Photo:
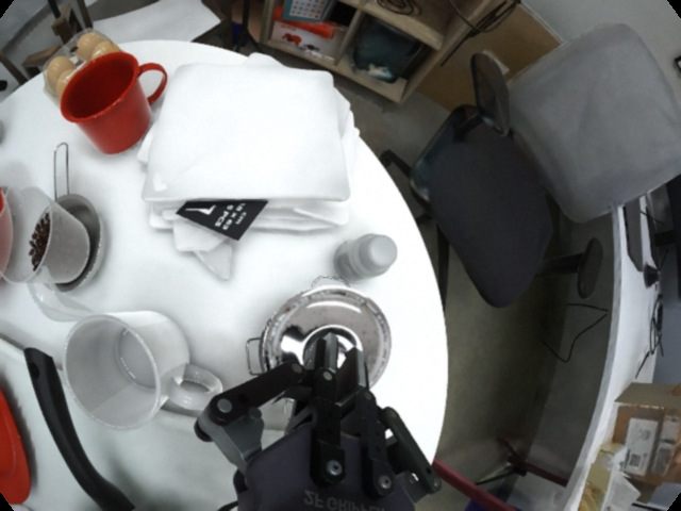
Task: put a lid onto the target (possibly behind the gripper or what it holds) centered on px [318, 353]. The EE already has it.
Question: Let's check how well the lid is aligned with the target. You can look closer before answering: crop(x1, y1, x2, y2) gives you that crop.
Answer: crop(150, 170, 420, 440)
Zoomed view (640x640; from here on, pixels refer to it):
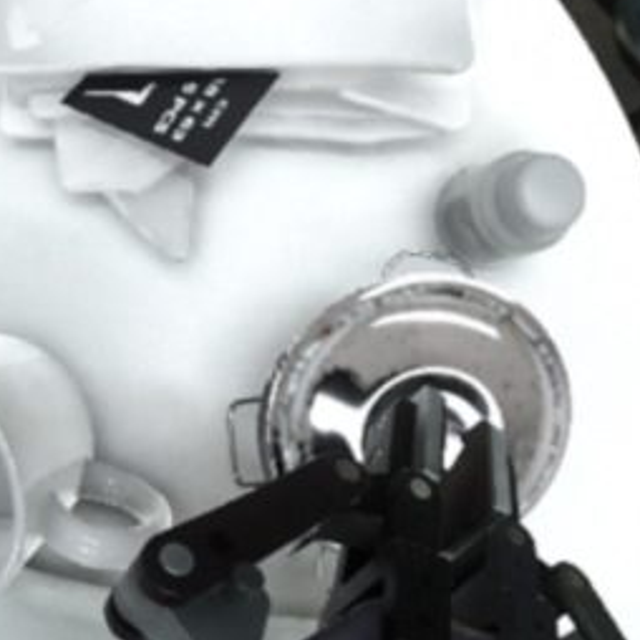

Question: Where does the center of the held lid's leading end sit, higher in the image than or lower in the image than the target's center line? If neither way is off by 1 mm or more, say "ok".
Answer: higher

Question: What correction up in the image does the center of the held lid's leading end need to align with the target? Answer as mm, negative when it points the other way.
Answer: -8.3

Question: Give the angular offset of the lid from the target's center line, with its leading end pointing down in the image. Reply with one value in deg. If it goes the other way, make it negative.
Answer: -9.7

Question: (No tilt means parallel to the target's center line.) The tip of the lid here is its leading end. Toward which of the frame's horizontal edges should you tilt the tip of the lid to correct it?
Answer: Toward the bottom edge

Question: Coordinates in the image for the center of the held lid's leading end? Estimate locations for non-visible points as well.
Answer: (425, 427)

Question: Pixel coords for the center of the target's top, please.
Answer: (398, 434)

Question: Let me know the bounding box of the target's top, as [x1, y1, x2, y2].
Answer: [257, 295, 526, 564]

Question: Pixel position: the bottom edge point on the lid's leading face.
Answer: (421, 561)

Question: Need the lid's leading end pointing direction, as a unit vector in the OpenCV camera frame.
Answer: [-0.23, -0.01, 0.97]

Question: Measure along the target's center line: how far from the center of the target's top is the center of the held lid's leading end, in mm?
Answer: Can't tell exactly from this far: roughly 29 to 55 mm. A closer look would settle it.

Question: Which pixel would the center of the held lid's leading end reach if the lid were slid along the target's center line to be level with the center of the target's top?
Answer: (400, 412)
